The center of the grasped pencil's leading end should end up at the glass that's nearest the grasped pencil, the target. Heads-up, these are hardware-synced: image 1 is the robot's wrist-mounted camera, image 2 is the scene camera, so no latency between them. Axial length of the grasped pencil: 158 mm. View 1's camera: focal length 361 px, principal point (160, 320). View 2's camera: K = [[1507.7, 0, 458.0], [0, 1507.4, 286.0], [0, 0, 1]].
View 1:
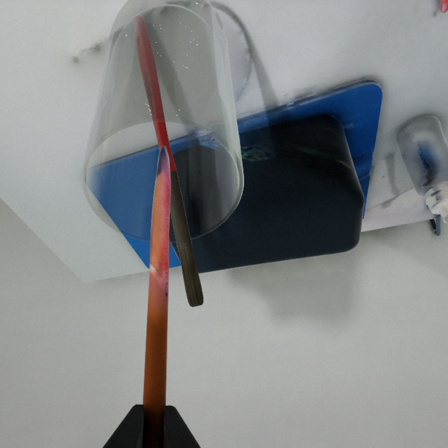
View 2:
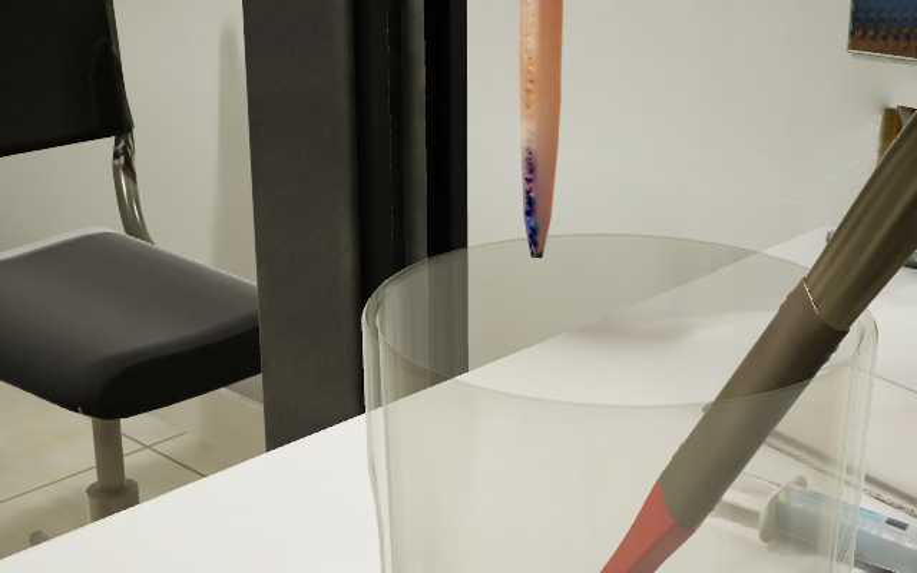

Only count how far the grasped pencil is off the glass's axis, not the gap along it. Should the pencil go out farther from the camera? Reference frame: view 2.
No
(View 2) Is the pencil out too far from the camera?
Yes
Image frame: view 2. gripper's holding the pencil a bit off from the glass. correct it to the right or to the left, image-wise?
to the right
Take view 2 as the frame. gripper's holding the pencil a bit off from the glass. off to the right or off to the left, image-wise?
to the left
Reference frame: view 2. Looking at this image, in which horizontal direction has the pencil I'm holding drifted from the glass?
To the left.
